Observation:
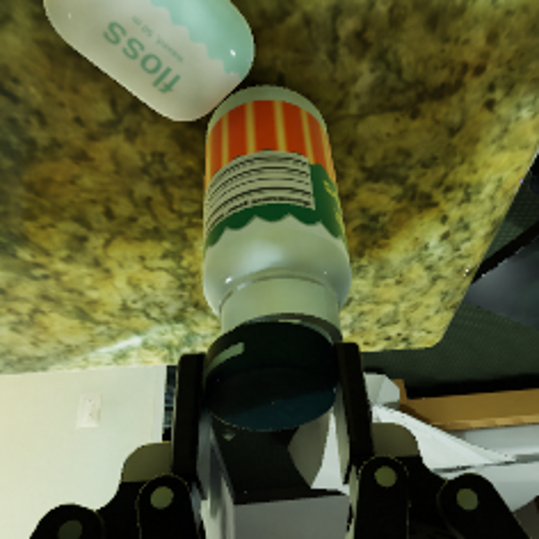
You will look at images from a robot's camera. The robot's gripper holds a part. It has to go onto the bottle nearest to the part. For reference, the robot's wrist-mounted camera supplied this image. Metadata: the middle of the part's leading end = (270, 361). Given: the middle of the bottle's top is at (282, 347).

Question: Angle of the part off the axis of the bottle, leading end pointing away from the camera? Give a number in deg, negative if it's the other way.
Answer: 6

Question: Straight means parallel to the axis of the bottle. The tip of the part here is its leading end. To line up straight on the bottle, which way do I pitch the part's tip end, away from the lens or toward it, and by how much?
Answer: Toward the lens, 6°

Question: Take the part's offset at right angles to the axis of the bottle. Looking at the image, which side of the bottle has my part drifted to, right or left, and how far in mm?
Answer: Left, 4 mm

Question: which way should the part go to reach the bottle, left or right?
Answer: right

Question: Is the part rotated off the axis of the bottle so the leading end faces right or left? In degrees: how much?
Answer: Right, 1°

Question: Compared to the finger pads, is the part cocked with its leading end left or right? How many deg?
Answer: 0°

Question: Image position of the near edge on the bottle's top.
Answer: (280, 313)

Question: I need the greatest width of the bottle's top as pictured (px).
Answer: 122 px

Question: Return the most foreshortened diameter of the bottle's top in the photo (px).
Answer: 61 px

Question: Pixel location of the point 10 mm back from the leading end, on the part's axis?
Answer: (271, 388)

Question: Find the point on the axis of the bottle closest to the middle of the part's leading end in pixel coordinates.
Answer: (283, 356)

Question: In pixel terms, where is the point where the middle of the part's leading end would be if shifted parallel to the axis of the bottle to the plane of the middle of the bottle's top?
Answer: (270, 352)

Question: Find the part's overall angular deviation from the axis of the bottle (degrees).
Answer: 6°
